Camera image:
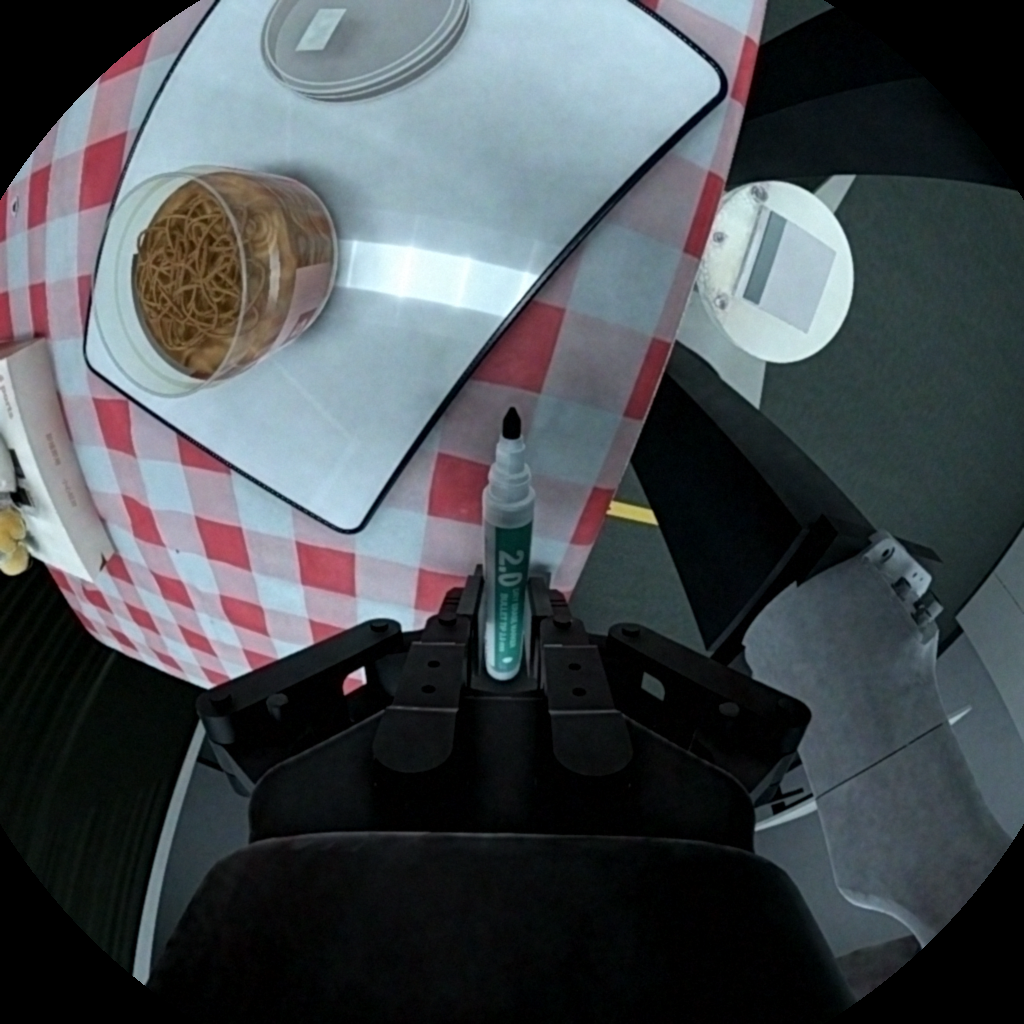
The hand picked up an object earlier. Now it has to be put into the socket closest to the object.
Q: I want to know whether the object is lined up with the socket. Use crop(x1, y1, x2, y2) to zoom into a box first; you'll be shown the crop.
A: crop(460, 570, 590, 700)
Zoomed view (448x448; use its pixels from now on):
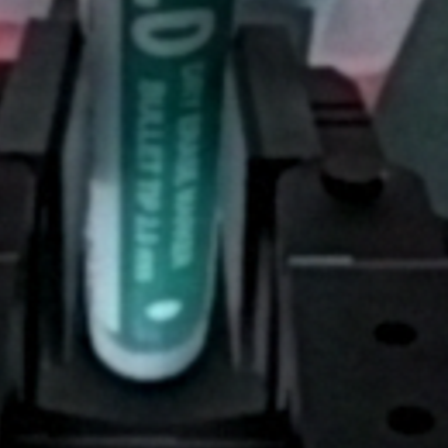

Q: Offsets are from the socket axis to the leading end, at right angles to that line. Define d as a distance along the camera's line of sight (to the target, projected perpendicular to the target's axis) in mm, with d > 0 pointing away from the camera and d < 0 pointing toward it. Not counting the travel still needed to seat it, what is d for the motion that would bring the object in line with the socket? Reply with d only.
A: 4.7

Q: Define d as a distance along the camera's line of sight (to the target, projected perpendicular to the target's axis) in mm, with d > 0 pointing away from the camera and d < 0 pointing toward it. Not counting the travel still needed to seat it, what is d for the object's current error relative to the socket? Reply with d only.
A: -4.7
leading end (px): (147, 335)
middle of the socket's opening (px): (136, 315)
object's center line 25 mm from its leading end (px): (151, 230)
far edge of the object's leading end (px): (149, 289)
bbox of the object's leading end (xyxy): [91, 289, 203, 382]
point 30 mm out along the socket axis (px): (139, 189)
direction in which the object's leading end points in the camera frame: [-0.03, 0.80, 0.60]
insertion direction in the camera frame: [-0.04, 0.80, 0.60]
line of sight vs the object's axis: 32 degrees
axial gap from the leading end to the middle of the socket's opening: 2.4 mm
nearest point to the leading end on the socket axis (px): (136, 306)
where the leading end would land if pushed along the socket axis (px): (147, 344)
